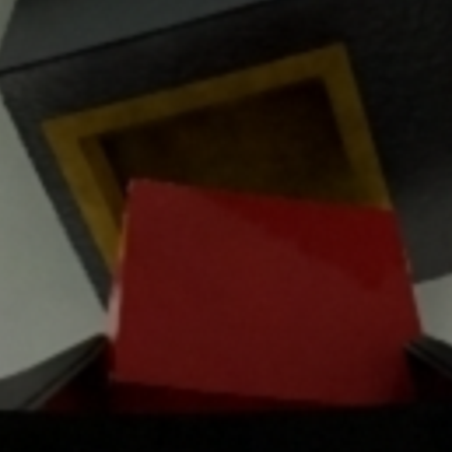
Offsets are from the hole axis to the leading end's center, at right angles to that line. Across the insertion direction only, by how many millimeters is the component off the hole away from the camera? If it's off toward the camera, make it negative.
+1.9 mm

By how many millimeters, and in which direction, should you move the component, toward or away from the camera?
1.9 mm toward the camera

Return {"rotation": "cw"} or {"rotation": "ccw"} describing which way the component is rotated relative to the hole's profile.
{"rotation": "cw"}

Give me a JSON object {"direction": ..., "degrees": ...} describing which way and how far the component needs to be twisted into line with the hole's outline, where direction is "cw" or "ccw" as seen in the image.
{"direction": "ccw", "degrees": 27}
